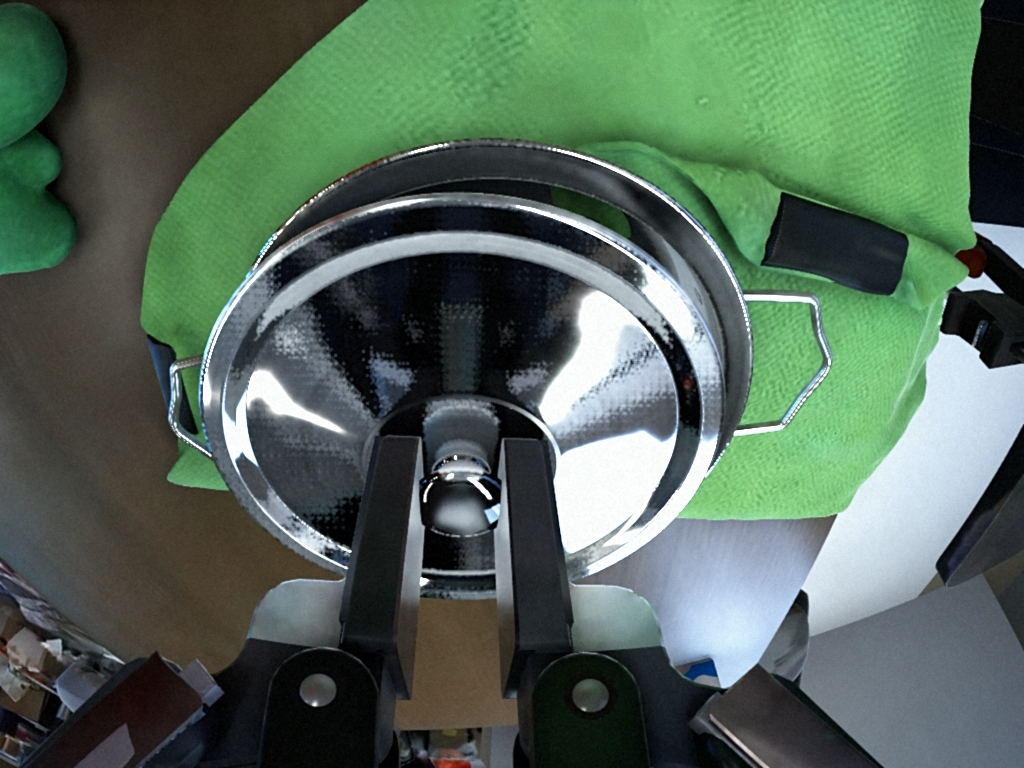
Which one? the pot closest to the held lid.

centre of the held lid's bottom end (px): [461, 457]
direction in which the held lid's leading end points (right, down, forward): [-0.06, -0.61, 0.79]
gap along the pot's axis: 3.7 mm
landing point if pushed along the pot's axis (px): [461, 443]
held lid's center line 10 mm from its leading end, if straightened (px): [460, 499]
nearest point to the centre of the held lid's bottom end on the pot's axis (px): [493, 438]
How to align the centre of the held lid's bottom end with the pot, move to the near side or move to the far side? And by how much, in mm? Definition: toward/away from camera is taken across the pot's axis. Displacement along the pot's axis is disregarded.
near side, 4.8 mm
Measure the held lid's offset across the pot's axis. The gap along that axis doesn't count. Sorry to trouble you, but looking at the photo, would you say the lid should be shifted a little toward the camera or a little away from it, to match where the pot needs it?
toward
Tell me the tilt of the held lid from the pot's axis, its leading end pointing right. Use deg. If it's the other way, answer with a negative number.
0
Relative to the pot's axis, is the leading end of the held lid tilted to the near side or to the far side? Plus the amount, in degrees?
0°
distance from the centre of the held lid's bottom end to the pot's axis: 7.6 mm
